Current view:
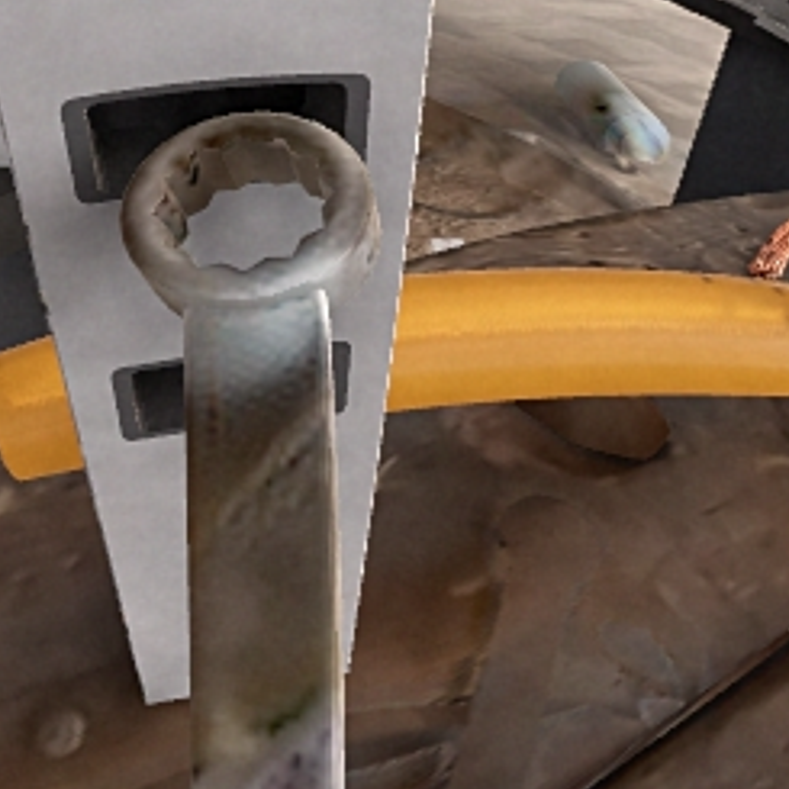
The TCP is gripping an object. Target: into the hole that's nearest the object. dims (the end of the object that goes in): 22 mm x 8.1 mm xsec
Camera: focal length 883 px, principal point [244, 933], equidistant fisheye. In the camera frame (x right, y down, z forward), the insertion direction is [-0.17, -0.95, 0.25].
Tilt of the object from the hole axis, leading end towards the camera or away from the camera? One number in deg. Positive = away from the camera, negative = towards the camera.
-23
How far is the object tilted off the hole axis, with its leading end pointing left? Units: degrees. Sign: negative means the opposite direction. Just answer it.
-17
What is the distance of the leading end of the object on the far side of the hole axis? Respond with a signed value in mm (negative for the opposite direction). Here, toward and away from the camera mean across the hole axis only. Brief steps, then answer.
Leading end at [246, 134], hole at [220, 134]
Gap along the axis ≈ 4.5 mm
Pushed straight in, it lands at [238, 118]
Its miss has a component of 8.5 px towards the camera
Scale that way ≈ 8.49 px/mm
Offset = 8.5 / 8.49 = 1.0 mm
=> -1.0
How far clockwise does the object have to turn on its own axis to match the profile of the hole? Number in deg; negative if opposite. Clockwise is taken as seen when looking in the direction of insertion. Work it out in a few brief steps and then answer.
Across its leading end, its midline runs from [189, 143] to [305, 127]
Matched to the hole, that would run from [186, 134] to [306, 135]
So it's rolled about 15° counterclockwise
=> 15
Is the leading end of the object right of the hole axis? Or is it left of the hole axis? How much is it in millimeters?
2.3 mm right
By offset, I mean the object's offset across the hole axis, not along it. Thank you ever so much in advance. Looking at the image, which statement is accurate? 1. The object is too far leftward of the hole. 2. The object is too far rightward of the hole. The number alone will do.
2
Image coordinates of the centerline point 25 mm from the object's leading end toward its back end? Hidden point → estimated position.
[247, 351]
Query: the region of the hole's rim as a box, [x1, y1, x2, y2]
[84, 81, 347, 194]
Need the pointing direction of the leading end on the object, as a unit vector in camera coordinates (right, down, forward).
[0.00, -0.98, -0.21]
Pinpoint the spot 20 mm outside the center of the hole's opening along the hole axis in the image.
[256, 220]
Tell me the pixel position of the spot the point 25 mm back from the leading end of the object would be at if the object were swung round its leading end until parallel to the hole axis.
[304, 256]
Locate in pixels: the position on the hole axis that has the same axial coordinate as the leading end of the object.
[227, 150]
